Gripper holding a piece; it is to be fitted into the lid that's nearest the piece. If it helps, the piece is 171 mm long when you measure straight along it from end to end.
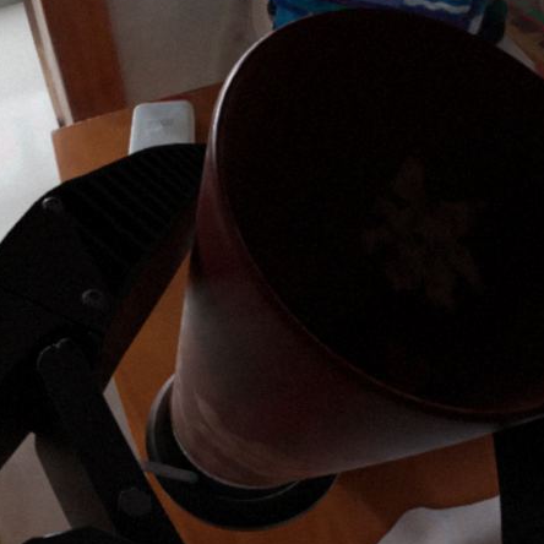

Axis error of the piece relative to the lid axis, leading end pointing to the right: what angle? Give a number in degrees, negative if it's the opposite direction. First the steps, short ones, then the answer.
Leading end at [248, 412]
50 mm back along its center line: [279, 379]
If it were straight, that would be at [239, 353]
The difference has a component of 34.9 px to the right
At about 2.99 px/mm, that's 34.9 / 2.99 = 11.7 mm
Its back end leans asin(11.7 / 50) = 14° that way, so its leading end points to the left
Final answer: -14

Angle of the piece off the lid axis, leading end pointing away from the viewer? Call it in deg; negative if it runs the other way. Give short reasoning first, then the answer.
Leading end at [248, 412]
50 mm back along its center line: [279, 379]
If it were straight, that would be at [239, 353]
The difference has a component of 28.3 px toward the viewer
At about 2.6 px/mm, that's 28.3 / 2.6 = 10.9 mm
Its back end leans asin(10.9 / 50) = 13° that way, so its leading end points away from the viewer
Final answer: +13

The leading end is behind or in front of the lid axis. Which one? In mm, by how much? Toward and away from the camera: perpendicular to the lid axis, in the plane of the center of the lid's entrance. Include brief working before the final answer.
Leading end at [248, 412], lid at [244, 424]
Gap along the axis ≈ 20.6 mm
Pushed straight in, it lands at [251, 430]
Its miss has a component of 6.7 px toward the viewer
Scale that way ≈ 2.06 px/mm
Offset = 6.7 / 2.06 = 3.3 mm
Final answer: 3.3 mm in front

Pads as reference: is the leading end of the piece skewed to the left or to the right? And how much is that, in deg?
0°
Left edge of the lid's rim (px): [164, 435]
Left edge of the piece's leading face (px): [170, 419]
